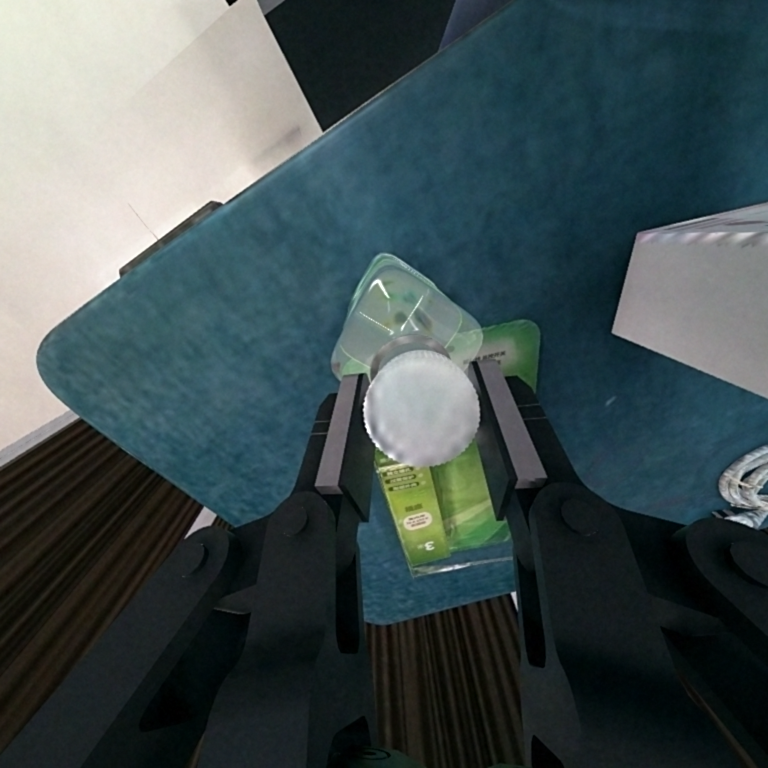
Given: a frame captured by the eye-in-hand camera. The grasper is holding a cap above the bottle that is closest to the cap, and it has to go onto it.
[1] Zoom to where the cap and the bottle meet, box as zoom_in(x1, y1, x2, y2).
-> zoom_in(330, 310, 490, 470)
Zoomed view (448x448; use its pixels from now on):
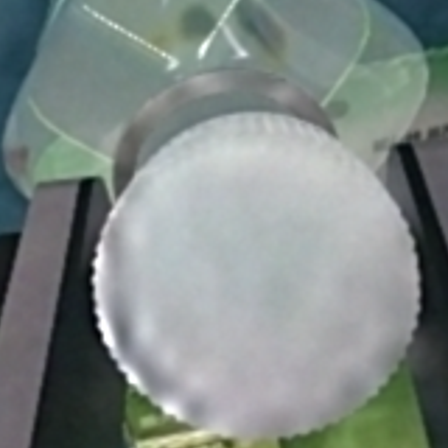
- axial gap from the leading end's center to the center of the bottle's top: 16.3 mm
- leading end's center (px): (252, 246)
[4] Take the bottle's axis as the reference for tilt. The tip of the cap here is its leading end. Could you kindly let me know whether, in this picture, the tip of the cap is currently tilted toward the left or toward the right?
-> The tip is tilted toward the right.
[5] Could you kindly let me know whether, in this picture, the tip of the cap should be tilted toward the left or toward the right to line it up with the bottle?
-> The tip should be tilted toward the left.
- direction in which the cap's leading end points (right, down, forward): [0.13, -0.23, 0.96]
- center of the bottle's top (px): (227, 181)
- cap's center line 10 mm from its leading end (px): (252, 272)
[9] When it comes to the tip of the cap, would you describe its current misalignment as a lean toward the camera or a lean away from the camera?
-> Away
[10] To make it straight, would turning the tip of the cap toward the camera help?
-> Yes
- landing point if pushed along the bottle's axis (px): (234, 182)
